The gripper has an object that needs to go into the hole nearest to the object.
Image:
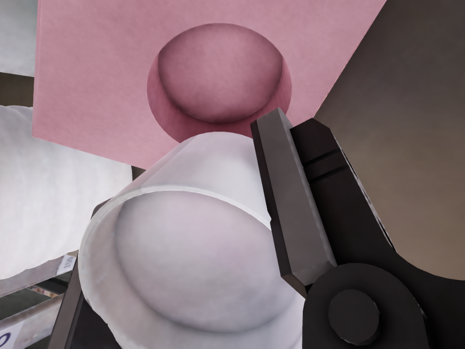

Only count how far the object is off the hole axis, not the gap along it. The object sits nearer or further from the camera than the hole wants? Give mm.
Further, 15.3 mm.

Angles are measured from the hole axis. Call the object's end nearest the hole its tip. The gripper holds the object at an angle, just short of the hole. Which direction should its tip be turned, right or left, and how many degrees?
Left, 10.3 degrees

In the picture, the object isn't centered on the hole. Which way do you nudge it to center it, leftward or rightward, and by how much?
Leftward, 2.4 mm

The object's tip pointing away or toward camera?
away

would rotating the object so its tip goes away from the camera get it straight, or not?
no

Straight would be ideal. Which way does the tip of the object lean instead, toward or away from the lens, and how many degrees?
Away from the lens, 15.8°
